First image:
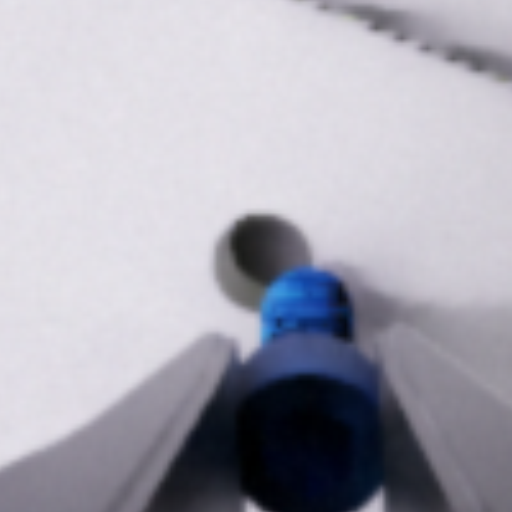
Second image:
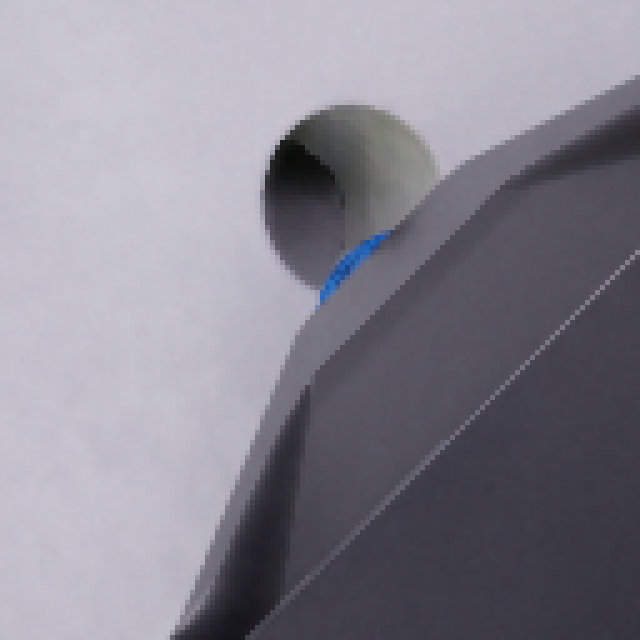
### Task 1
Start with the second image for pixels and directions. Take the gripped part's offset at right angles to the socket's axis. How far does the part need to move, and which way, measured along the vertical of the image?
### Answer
5.5 mm toward the top
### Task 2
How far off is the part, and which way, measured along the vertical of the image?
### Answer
5.5 mm toward the bottom
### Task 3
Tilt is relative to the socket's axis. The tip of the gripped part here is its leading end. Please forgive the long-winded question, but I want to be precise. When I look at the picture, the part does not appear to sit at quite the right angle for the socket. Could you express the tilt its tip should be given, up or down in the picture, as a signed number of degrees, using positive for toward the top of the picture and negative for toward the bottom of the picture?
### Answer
-10°
